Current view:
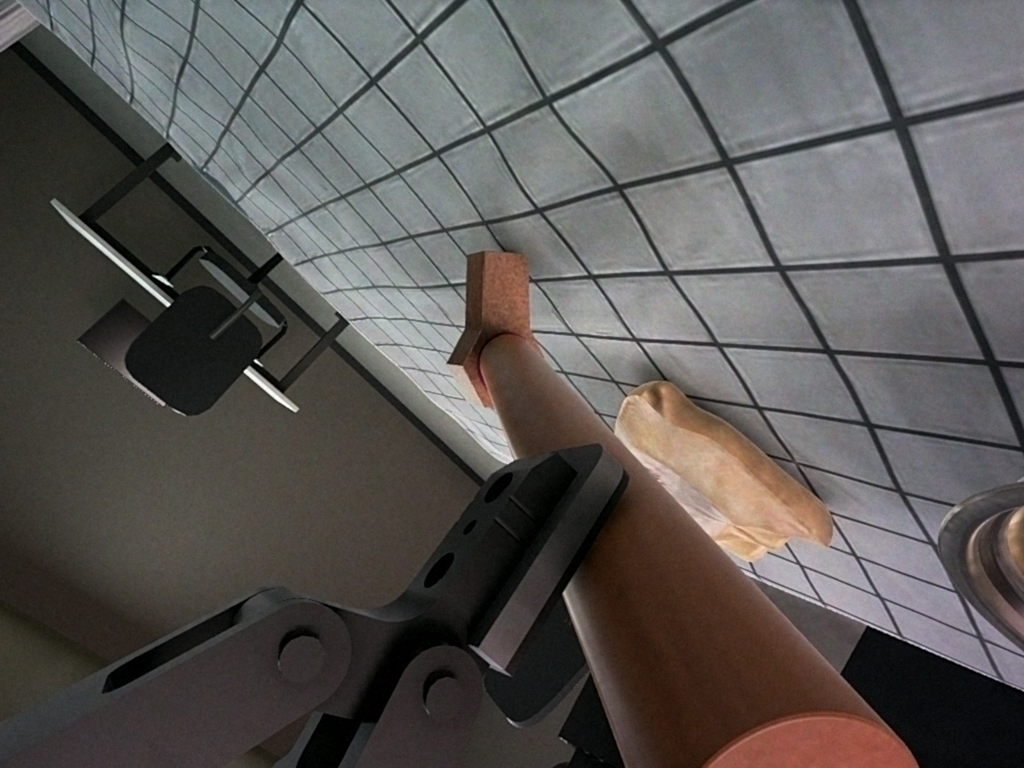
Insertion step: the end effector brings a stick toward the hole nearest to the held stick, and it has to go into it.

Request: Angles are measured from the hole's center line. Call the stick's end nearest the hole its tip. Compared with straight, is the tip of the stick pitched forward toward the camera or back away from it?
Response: The tip is pitched back away from the camera.
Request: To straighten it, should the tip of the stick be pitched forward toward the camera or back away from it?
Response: The tip should be pitched forward toward the camera.
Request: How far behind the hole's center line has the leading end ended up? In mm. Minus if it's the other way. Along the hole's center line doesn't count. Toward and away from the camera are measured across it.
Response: -3.2
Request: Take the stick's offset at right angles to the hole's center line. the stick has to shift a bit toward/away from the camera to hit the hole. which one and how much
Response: away, 3.2 mm
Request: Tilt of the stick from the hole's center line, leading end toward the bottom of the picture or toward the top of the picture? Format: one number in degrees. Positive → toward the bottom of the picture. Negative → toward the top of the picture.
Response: -10
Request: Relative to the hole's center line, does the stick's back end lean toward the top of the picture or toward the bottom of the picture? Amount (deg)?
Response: 10 deg down
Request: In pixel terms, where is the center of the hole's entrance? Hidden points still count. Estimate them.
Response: [506, 364]
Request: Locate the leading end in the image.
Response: [508, 362]
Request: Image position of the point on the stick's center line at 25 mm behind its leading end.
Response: [515, 373]
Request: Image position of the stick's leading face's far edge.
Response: [536, 367]
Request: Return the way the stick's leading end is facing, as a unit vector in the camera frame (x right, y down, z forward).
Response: [-0.12, -0.21, 0.97]
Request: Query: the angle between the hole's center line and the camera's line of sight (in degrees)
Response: 28
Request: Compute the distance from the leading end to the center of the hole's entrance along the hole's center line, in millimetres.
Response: 7.3
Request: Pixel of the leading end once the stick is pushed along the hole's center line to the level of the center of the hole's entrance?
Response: [500, 361]
